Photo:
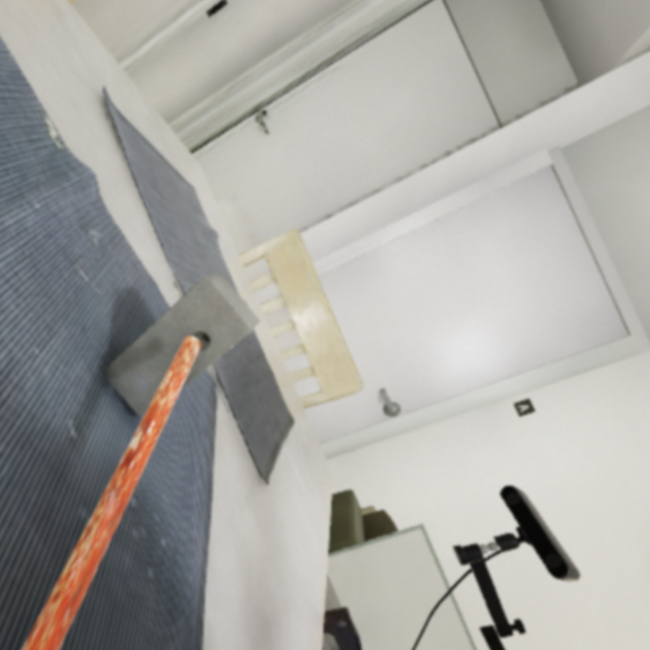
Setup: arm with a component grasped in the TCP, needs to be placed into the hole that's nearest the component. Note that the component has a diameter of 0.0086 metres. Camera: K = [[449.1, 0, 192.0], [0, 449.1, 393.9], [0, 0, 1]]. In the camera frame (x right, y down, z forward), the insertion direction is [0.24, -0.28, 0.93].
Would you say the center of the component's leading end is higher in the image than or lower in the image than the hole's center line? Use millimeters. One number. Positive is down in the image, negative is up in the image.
-2.9
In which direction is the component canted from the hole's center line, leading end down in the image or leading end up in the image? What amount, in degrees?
up, 24.9°
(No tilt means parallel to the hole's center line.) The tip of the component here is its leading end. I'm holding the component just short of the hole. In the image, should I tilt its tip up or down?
Down
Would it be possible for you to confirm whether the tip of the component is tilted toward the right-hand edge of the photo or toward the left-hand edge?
It is tilted toward the right-hand edge.
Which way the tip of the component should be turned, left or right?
It should be turned to the left.
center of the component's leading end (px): x=192, y=343
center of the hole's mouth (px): x=200, y=341
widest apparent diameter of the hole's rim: 20 px
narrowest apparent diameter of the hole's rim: 19 px
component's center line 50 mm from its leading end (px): x=156, y=416
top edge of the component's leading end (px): x=191, y=335
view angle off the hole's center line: 16.1°
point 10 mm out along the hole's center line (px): x=195, y=344
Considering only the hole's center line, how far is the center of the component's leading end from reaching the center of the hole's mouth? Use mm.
Can't tell exactly from this far: probably 20 to 44 mm. A closer look would settle it.
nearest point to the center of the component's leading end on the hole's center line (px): x=189, y=349
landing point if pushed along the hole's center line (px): x=202, y=335
